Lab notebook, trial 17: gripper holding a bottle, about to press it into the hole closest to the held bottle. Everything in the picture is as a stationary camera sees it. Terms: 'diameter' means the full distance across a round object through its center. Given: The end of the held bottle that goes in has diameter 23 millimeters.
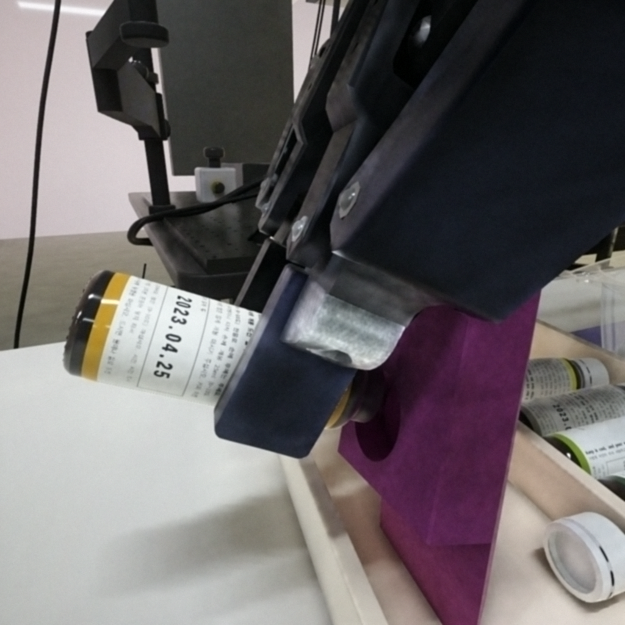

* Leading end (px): [368, 391]
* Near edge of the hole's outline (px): [400, 417]
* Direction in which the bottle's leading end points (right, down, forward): [0.90, 0.28, 0.32]
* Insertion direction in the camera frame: [0.93, 0.15, 0.34]
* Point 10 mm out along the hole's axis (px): [342, 411]
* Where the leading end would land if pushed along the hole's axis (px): [385, 393]
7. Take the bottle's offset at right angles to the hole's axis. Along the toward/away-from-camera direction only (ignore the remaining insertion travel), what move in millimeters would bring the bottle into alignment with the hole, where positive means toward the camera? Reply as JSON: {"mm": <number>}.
{"mm": -5}
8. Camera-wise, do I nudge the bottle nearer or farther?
farther
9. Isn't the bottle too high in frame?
Yes
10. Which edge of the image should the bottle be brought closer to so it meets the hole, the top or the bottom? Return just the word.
bottom
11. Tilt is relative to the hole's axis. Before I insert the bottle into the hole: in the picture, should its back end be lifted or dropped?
Dropped
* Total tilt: 8°
